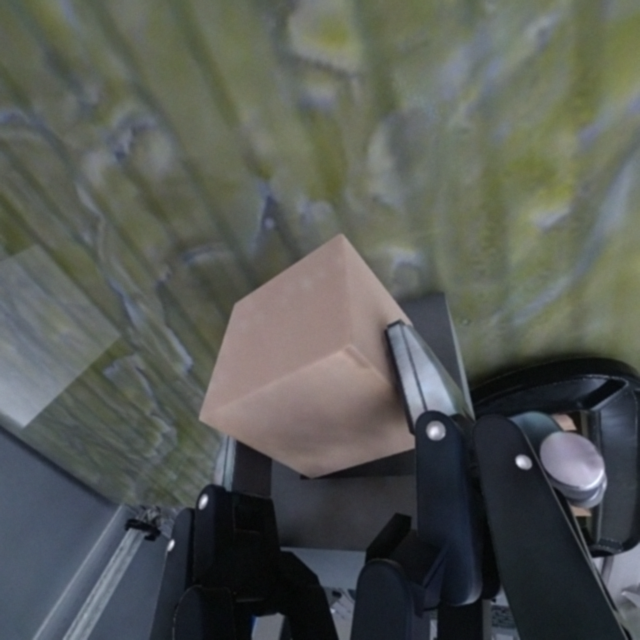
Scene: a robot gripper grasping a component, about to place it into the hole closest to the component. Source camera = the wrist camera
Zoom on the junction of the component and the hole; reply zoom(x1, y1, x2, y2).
zoom(200, 180, 580, 560)
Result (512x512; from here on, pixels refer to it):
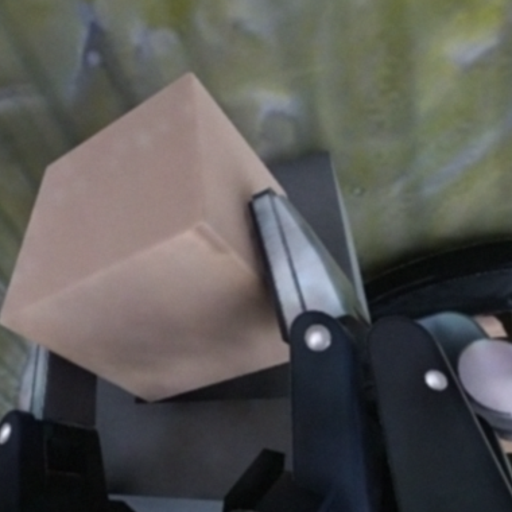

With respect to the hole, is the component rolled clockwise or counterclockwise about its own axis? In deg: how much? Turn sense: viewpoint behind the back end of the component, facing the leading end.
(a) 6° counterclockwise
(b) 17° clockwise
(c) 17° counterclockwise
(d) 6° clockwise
a

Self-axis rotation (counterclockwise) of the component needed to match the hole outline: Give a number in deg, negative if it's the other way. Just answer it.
-6

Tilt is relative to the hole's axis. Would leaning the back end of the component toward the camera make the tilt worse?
Yes

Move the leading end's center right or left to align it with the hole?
Left

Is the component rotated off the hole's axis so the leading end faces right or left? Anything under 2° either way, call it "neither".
Right

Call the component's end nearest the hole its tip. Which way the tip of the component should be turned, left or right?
It should be turned to the left.

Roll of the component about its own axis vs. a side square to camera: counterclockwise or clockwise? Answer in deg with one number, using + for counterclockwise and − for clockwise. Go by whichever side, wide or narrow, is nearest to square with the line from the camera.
-36

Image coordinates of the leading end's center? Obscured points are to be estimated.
(222, 291)

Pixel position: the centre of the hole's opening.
(228, 317)

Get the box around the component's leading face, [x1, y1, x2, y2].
[149, 192, 332, 404]

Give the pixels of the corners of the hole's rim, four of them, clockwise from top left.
(166, 268), (310, 242), (327, 396), (133, 403)

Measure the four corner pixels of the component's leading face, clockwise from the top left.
(153, 255), (286, 192), (332, 350), (149, 404)

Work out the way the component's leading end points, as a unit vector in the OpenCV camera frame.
[0.60, 0.59, 0.54]

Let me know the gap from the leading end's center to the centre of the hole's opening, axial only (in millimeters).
14.9 mm

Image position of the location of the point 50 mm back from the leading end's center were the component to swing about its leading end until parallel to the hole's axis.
(160, 178)

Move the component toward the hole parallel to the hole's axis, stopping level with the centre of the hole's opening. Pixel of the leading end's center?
(236, 318)
